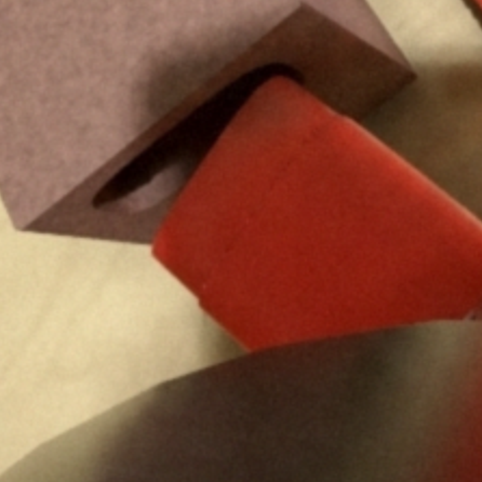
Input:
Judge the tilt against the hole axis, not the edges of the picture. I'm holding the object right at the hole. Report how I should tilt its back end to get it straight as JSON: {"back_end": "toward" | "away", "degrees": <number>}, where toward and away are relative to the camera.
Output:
{"back_end": "away", "degrees": 3}

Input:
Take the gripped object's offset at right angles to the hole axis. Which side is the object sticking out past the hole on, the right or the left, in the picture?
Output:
right

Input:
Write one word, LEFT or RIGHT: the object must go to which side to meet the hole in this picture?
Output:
LEFT

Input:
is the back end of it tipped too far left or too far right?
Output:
right

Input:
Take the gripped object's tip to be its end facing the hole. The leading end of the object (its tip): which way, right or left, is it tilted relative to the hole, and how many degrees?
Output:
Left, 18°
